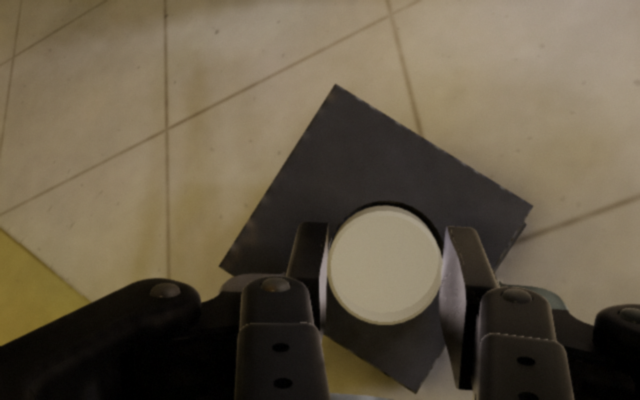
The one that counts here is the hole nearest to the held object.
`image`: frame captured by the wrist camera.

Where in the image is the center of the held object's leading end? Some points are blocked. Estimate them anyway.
[383, 259]
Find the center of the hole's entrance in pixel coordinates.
[386, 259]
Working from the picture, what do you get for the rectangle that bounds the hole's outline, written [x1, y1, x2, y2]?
[327, 200, 445, 318]
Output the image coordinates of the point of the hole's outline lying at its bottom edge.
[386, 318]
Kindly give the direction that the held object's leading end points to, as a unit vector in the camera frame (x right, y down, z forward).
[0.07, -0.09, 0.99]
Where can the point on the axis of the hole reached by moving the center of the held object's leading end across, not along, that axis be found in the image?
[387, 259]
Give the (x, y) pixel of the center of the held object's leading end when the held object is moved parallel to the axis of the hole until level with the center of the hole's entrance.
[383, 259]
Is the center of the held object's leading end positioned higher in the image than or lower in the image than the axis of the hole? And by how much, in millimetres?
0.1 mm higher
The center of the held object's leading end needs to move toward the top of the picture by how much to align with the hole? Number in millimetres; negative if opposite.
-0.1
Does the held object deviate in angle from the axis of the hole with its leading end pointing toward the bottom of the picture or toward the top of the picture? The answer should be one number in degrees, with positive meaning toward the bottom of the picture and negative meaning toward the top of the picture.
-9
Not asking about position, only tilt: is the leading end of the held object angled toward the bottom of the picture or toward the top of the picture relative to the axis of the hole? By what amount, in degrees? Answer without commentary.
9 degrees up
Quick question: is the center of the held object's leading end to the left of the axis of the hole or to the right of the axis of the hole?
left
